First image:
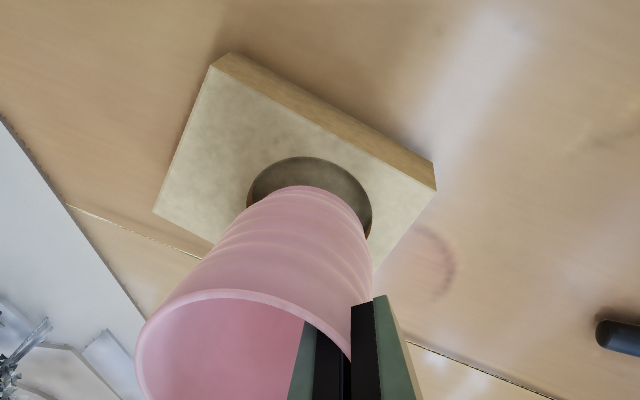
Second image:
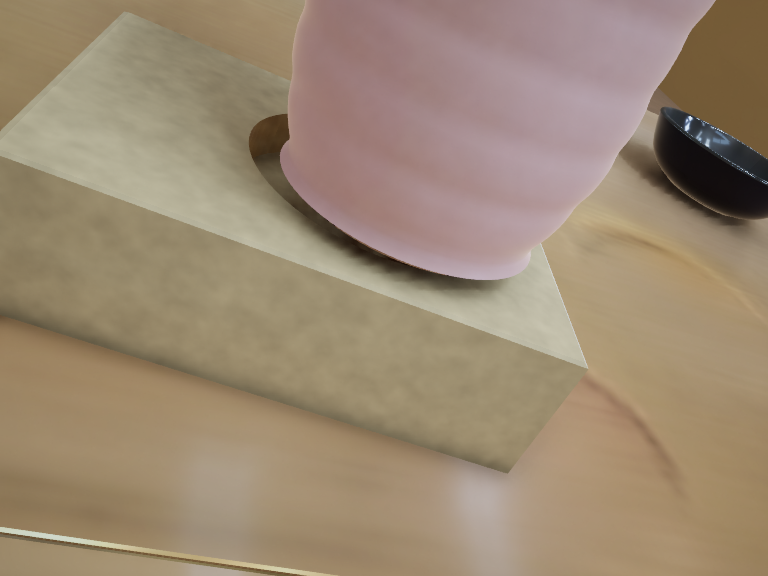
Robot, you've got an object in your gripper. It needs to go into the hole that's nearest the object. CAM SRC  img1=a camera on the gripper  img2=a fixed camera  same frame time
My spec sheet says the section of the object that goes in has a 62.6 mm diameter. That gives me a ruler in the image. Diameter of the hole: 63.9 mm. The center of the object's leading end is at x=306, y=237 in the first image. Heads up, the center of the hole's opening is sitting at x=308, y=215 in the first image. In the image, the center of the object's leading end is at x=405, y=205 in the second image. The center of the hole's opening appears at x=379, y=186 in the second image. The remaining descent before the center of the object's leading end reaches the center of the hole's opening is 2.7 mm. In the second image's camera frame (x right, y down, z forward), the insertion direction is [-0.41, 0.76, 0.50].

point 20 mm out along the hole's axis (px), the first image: x=300, y=237
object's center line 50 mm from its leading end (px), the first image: x=283, y=298
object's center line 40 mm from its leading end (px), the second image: x=484, y=34
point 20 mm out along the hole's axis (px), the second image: x=416, y=111
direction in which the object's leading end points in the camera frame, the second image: [-0.38, 0.79, 0.48]
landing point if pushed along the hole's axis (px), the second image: x=400, y=215
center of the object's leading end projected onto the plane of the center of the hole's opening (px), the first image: x=307, y=235
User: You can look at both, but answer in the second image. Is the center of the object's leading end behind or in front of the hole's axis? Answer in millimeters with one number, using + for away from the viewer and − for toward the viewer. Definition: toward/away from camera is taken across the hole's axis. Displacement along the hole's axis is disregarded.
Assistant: -9
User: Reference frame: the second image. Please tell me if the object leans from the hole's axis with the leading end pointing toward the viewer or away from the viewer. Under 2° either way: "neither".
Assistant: neither
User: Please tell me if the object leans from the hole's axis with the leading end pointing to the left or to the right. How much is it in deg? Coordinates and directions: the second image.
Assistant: right, 2.6°
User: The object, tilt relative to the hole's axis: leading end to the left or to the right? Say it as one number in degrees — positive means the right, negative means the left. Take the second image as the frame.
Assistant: 2.6
